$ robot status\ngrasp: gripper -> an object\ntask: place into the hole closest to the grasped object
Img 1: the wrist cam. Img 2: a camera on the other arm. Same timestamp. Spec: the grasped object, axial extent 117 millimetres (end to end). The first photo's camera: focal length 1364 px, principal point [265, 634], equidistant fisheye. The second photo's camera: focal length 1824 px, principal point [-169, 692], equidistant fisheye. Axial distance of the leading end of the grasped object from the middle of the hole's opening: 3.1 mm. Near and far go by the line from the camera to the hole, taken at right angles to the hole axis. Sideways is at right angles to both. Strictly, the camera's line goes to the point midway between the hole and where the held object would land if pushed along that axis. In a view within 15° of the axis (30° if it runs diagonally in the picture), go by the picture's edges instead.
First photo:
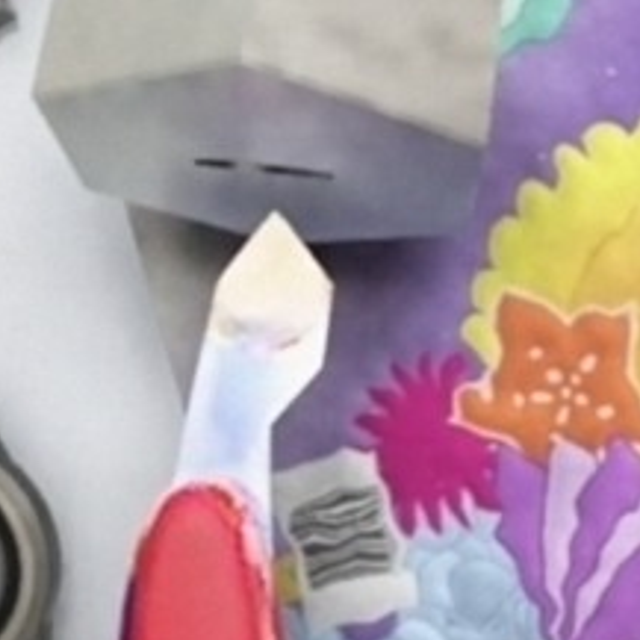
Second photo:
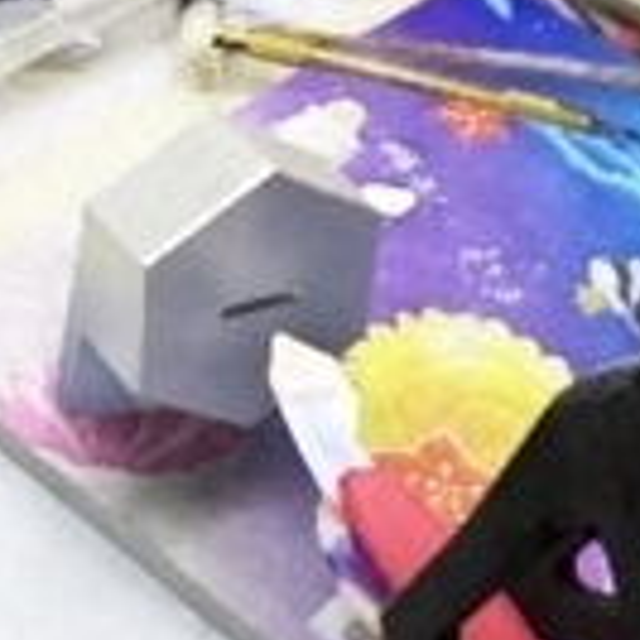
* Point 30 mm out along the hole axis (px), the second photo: [353, 401]
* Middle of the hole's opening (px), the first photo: [263, 168]
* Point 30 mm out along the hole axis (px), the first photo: [220, 430]
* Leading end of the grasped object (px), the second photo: [276, 335]
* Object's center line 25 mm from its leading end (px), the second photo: [350, 445]
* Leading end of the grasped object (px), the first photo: [276, 211]
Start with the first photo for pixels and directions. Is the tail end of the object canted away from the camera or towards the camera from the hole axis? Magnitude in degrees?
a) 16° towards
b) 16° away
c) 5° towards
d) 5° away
b
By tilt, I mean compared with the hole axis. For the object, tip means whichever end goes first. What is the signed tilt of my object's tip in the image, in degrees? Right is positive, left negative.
-5°
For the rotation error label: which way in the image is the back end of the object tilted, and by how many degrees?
Right, 5°
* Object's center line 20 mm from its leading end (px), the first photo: [265, 385]
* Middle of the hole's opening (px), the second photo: [261, 303]
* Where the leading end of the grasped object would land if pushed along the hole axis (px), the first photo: [281, 185]
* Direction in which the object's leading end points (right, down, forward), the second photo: [-0.39, -0.82, 0.43]
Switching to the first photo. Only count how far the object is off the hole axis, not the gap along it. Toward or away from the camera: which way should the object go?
Toward the camera
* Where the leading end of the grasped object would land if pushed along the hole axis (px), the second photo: [267, 325]
